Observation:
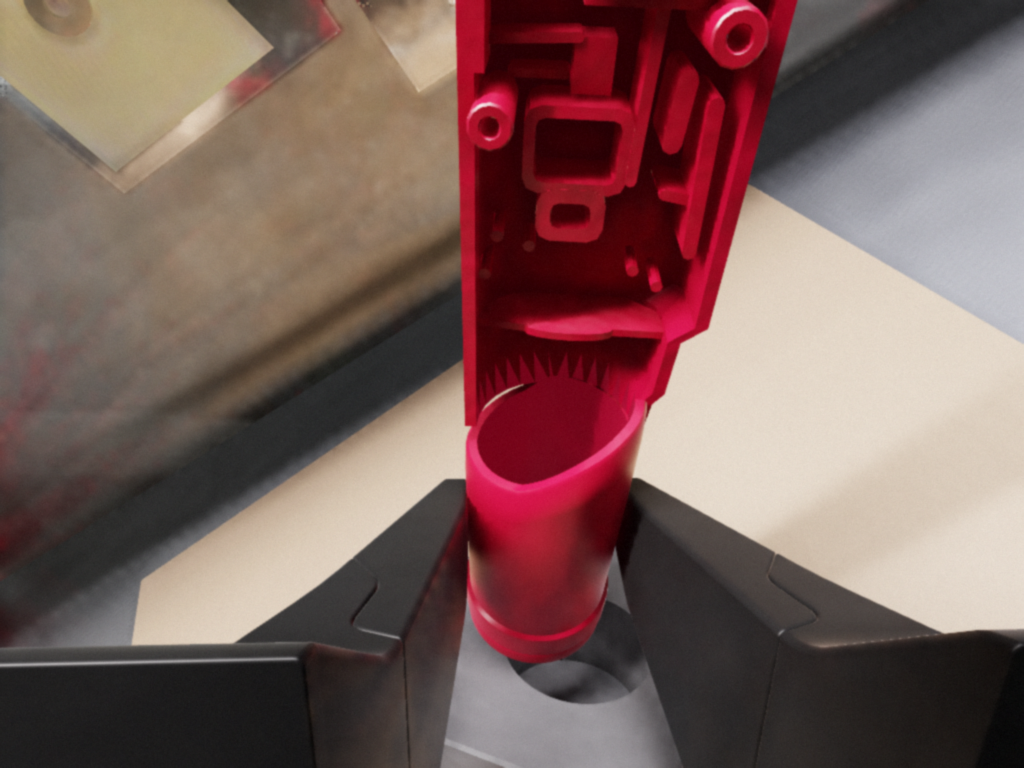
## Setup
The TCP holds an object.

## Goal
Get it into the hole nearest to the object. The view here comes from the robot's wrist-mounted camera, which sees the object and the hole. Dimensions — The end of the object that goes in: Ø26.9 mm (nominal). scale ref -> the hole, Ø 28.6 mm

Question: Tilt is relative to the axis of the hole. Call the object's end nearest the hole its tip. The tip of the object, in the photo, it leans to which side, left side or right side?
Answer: left
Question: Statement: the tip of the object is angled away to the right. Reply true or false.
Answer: false
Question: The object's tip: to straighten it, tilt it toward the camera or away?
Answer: Toward, by 19°.
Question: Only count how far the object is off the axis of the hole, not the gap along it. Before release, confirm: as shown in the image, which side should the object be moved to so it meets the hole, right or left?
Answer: Right
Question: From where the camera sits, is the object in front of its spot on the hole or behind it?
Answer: behind
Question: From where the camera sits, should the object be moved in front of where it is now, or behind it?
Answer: in front
